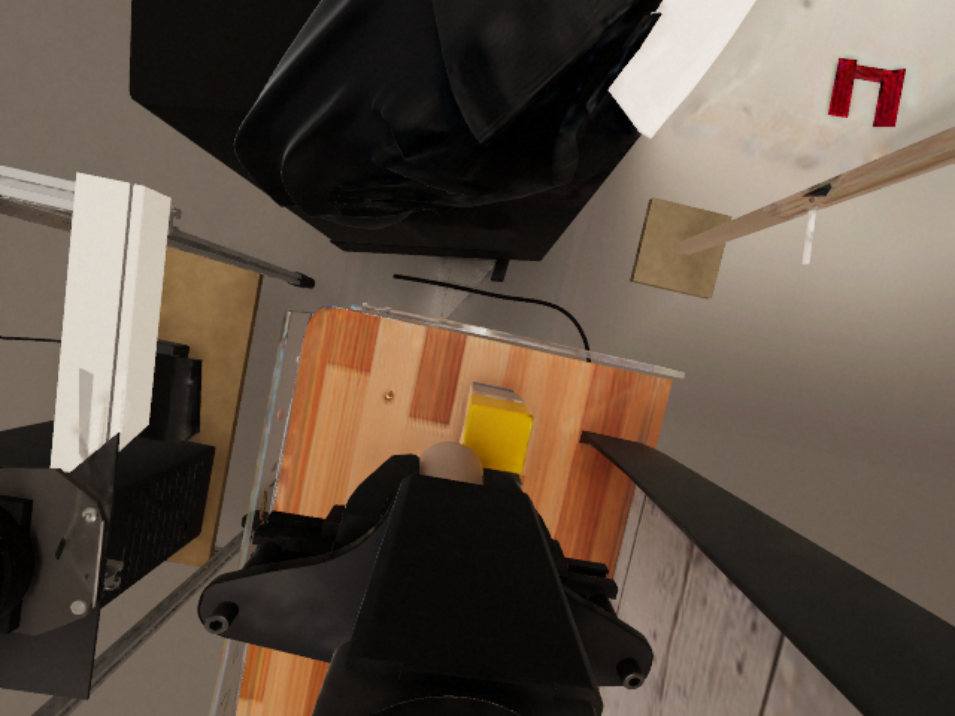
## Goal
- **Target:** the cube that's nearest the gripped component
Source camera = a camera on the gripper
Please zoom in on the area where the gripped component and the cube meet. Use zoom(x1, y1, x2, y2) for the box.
zoom(300, 330, 570, 600)
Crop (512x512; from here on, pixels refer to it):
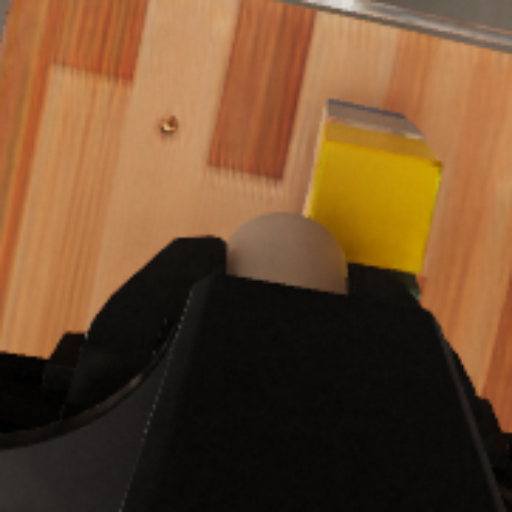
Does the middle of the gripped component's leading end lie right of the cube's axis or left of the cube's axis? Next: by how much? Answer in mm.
left, 22.1 mm
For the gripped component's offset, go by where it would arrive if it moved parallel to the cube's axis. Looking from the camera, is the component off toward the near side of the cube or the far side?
Far side
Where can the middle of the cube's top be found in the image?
(373, 209)
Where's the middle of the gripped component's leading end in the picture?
(282, 270)
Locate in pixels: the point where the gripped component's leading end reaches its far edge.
(287, 327)
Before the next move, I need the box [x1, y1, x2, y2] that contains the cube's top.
[301, 140, 445, 276]
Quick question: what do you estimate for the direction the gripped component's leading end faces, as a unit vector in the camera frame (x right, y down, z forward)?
[-0.03, -0.22, 0.97]
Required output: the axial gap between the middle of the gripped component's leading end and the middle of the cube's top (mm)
9.7 mm
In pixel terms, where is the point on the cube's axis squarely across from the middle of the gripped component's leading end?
(377, 221)
